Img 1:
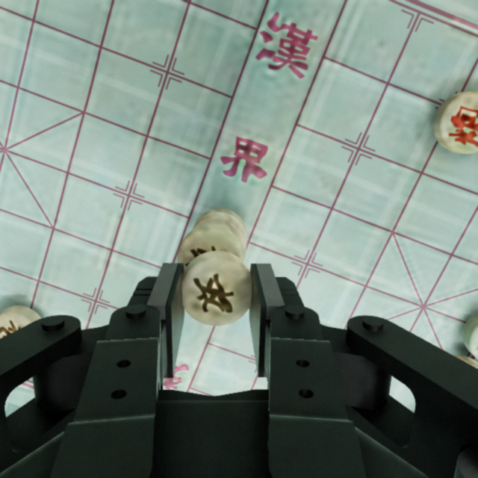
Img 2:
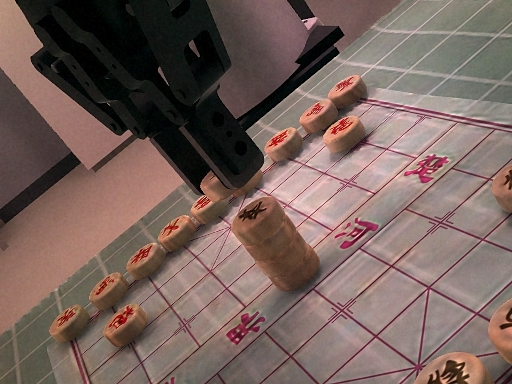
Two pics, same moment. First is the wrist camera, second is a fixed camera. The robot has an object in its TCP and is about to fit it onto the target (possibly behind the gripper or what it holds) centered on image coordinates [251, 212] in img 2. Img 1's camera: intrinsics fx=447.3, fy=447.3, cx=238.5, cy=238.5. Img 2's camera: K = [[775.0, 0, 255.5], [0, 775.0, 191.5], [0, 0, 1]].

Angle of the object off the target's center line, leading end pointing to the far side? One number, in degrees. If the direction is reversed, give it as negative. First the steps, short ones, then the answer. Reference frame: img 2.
If it were straight, the object would be seen about 70° from end-on
It's seen about 75° from end-on
Its rear end leans 75 - 70 = 5° to the far side, so its leading end points to the near side
Final answer: -5

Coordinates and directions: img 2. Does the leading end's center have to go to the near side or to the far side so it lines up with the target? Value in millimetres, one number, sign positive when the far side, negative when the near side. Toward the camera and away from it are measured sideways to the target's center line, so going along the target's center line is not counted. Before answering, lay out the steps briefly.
Img 2: leading end at (233, 185), target at (251, 212)
Img 1: leading end at (217, 282), target at (209, 260)
Let g be the gap along the axis, d the offset away from img 2's camera, and s the offset to the right in img 2
s ≈ 1.0 mm
In img 2 it looks 15.0 mm out along the axis: 0.92 g + 0.38 d = 15.0
In img 1 it looks 5.3 mm across the axis (right is positive): 0.99 d - 0.15 s = 5.3
Solving: g = 14.0 mm, d = 5.5 mm
Final answer: -5.5
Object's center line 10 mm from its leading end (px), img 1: (216, 294)
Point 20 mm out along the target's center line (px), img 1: (202, 279)
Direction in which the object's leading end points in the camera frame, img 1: [-0.04, -0.30, 0.95]
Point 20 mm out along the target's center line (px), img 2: (226, 180)
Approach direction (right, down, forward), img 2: [0.56, 0.74, 0.37]
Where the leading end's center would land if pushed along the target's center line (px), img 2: (250, 207)
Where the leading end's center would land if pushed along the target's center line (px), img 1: (220, 269)

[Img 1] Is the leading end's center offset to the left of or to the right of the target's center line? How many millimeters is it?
5.2 mm right

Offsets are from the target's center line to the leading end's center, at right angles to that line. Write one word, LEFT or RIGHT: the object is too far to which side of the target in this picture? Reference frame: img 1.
RIGHT
